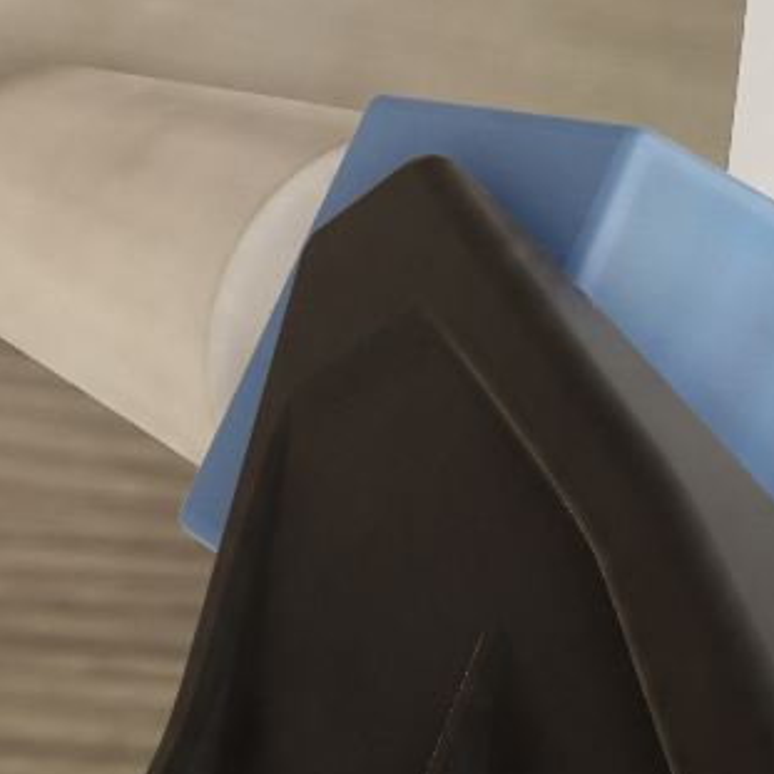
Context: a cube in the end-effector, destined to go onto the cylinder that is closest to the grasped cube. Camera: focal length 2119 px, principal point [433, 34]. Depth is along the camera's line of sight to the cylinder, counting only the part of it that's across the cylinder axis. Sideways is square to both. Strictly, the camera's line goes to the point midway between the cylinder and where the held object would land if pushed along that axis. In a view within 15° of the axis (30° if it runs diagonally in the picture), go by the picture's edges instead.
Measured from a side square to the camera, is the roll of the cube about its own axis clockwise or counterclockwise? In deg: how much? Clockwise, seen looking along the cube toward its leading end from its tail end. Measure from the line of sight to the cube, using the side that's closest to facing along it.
Clockwise, 4°
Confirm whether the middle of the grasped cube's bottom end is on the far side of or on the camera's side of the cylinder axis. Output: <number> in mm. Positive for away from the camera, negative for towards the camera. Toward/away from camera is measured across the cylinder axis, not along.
-4.0
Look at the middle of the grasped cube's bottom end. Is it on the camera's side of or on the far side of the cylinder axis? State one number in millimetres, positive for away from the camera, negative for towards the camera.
-4.0
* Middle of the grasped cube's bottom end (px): [476, 399]
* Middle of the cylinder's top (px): [418, 341]
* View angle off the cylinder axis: 27°
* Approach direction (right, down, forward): [-0.43, -0.03, 0.90]
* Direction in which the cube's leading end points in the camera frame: [-0.45, -0.03, 0.89]
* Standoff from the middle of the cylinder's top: 17.6 mm
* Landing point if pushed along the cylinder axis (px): [358, 350]
